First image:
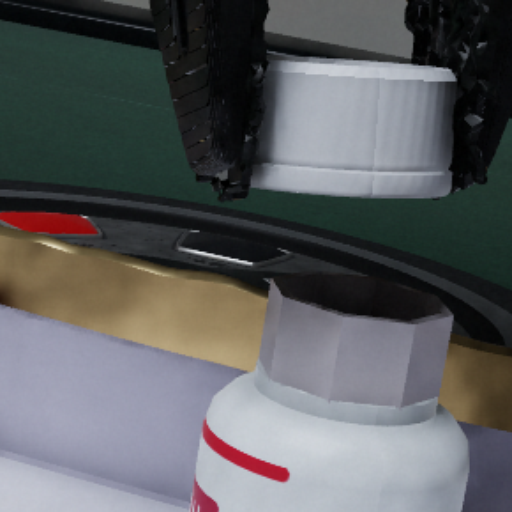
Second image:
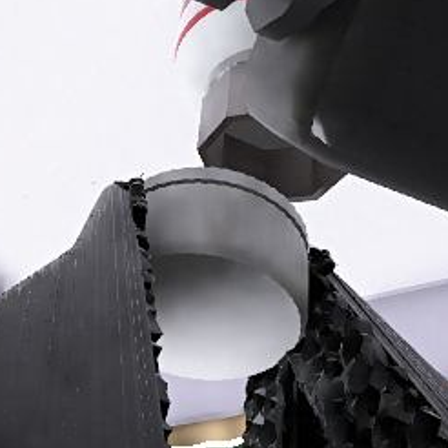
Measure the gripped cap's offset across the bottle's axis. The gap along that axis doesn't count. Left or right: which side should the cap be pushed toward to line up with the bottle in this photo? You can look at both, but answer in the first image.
right
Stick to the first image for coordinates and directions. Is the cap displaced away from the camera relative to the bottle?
No
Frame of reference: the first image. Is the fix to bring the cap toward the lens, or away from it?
Away from the lens, 7 mm.
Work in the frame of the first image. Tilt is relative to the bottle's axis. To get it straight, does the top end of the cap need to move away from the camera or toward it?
Toward
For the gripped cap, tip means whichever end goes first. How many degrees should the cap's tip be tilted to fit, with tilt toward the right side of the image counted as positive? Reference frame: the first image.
-5.4°
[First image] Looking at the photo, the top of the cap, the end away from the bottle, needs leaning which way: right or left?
right
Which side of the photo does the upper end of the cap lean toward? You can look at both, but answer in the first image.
The left.
